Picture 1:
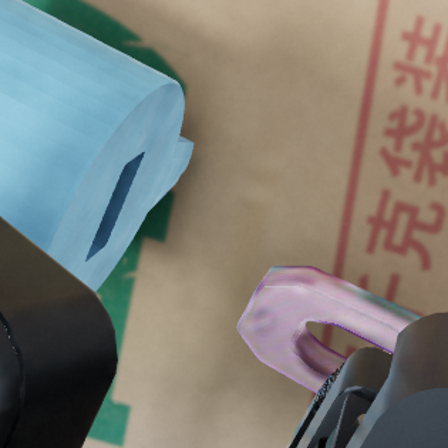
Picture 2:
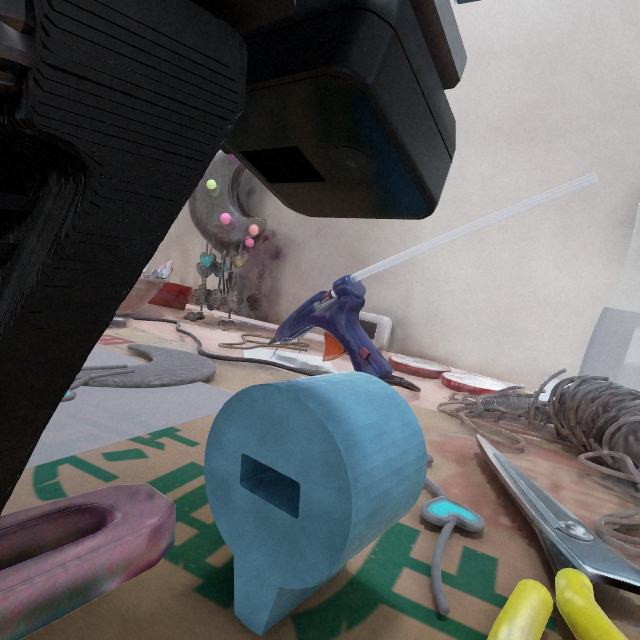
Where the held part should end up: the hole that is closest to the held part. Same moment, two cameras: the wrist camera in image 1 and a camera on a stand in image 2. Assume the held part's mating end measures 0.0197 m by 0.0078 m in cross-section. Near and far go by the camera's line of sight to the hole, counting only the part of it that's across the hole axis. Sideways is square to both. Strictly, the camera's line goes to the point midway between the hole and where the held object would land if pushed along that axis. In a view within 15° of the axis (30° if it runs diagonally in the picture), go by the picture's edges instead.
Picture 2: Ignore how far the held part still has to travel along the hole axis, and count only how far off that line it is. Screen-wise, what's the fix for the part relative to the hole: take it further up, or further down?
Take it further down on the screen.
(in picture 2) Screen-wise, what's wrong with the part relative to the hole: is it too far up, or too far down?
It's too far up on the screen.
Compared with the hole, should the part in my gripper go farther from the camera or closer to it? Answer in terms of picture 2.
It should go closer to the camera.
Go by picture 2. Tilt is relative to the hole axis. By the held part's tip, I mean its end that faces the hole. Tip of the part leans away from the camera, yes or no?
No
